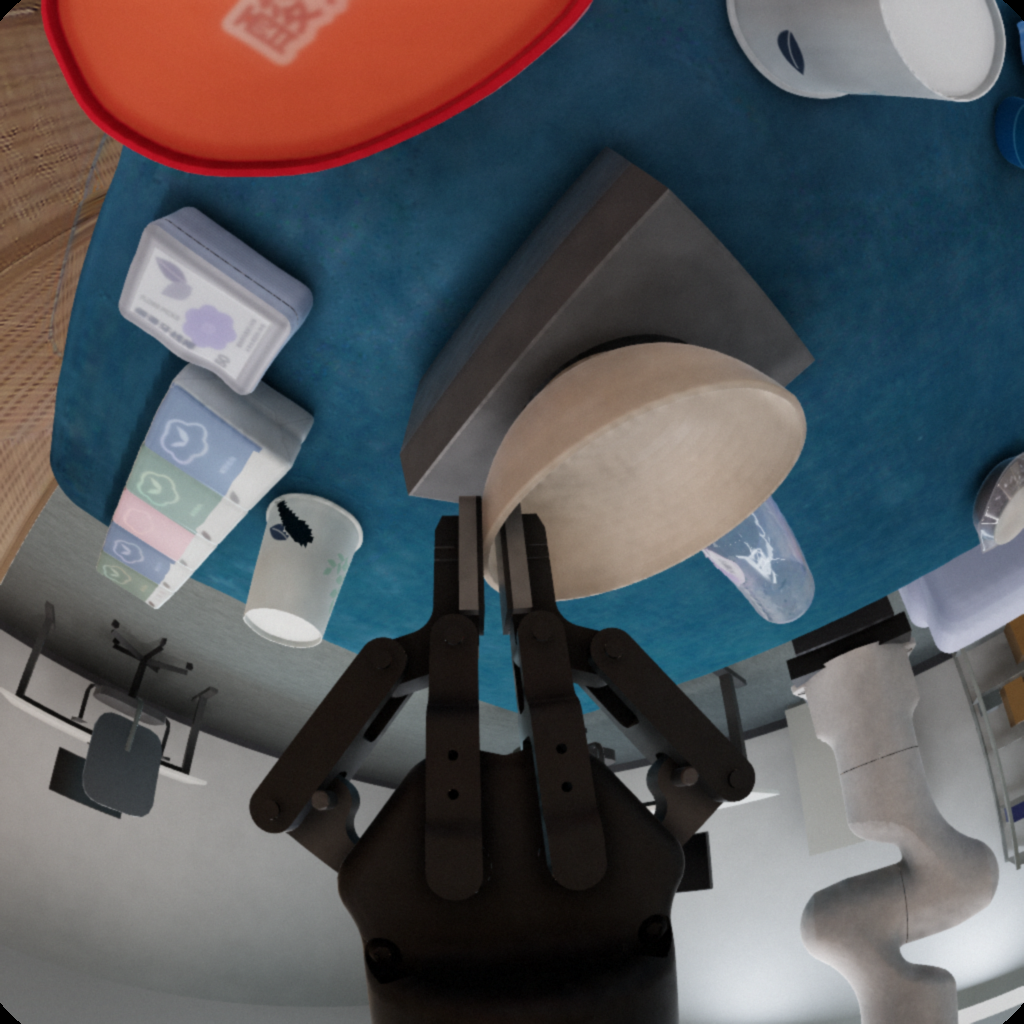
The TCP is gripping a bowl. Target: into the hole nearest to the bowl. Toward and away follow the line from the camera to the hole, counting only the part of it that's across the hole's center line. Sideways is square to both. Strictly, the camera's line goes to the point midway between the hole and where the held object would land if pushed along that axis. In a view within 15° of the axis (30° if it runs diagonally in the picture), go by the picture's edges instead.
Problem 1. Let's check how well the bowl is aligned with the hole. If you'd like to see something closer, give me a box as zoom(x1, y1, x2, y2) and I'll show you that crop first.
zoom(310, 190, 800, 680)
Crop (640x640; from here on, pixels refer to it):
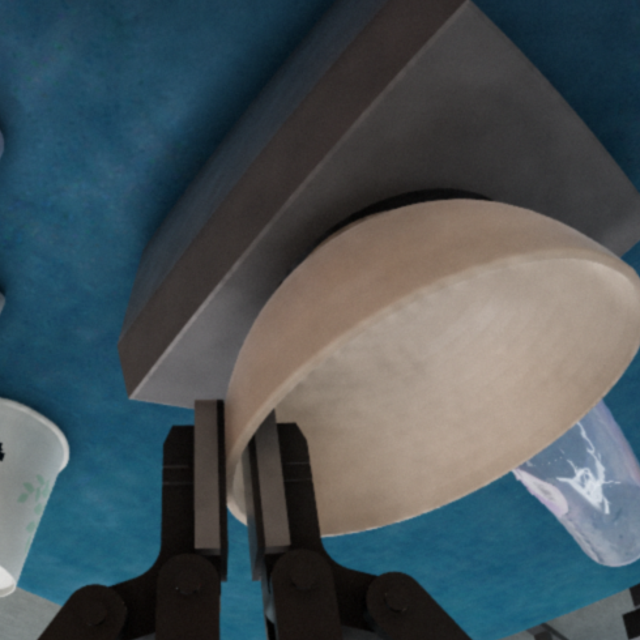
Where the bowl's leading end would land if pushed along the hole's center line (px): (375, 277)
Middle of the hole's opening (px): (401, 294)
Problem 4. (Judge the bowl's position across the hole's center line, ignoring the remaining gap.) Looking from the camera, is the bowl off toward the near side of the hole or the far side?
Near side
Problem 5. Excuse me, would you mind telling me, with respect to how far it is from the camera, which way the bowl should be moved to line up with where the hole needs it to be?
Farther from the camera
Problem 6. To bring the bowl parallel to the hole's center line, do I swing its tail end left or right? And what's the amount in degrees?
1° left
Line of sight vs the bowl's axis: 53°
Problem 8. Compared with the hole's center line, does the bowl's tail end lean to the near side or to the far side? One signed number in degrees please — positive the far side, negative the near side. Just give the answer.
0
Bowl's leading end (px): (377, 280)
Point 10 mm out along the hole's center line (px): (414, 317)
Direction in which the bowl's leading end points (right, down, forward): [-0.30, -0.81, 0.50]
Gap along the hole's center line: 1.0 mm
